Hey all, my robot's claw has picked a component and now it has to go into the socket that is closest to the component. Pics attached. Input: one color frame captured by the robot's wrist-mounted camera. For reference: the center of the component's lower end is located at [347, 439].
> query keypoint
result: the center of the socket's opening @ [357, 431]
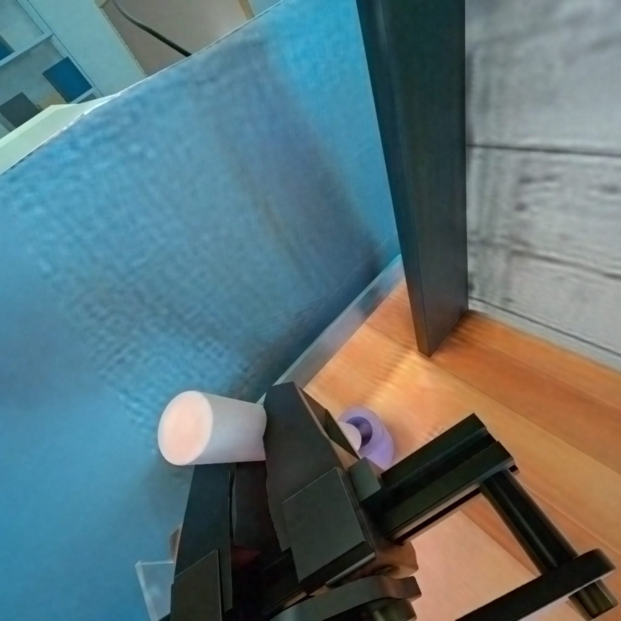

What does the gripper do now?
Tilt the component's tail end 2° right and 14° up in the image, pivoting on its leading end. Move the component 5 mm right and 5 mm up in the image. Then guide it straight in.
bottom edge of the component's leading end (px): [349, 455]
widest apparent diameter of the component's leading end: 31 px
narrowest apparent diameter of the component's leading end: 28 px
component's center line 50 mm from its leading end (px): [308, 436]
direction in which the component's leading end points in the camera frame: [0.40, 0.36, 0.84]
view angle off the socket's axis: 22°
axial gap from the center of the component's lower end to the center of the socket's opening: 4 mm
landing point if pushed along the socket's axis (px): [349, 441]
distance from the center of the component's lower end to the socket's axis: 6 mm
